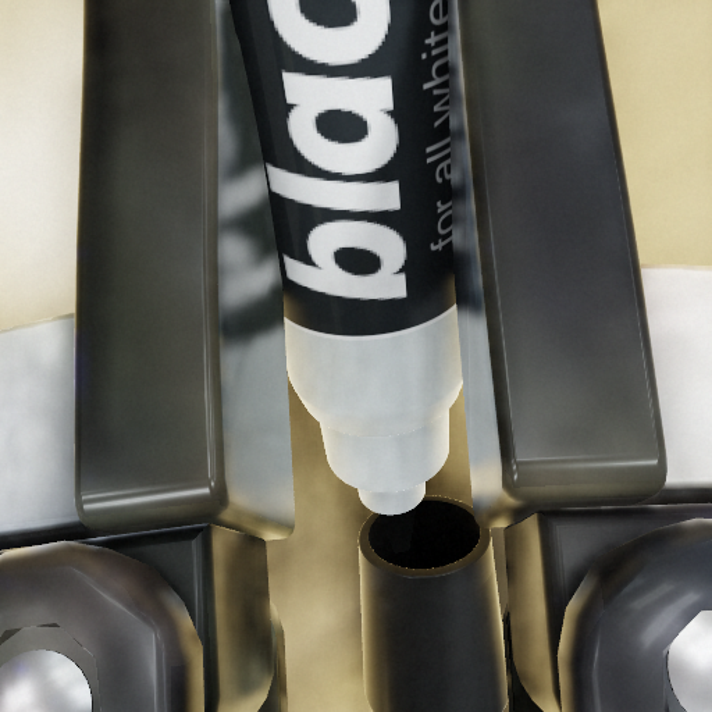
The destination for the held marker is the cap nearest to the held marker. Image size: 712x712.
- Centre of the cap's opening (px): [423, 532]
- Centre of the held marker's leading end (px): [398, 541]
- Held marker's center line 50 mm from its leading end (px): [348, 64]
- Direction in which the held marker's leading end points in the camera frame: [0.10, 0.80, 0.59]
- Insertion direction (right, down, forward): [0.10, 0.91, 0.40]
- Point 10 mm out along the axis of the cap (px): [418, 458]
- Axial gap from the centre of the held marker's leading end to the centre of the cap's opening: 4.6 mm
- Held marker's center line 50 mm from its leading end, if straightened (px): [351, 38]
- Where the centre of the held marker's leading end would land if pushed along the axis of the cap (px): [402, 575]
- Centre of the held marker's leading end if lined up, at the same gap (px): [421, 499]

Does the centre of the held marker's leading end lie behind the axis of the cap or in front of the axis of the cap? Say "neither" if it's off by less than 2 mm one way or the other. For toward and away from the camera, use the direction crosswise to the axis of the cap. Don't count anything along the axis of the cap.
In front

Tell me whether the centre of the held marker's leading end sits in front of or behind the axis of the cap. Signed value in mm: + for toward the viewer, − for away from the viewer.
+7.4

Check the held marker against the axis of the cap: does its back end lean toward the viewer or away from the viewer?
Toward

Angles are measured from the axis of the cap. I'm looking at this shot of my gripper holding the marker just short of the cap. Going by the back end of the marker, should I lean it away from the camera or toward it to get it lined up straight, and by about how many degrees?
Away from the camera, 12.5°
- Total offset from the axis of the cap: 7.9 mm
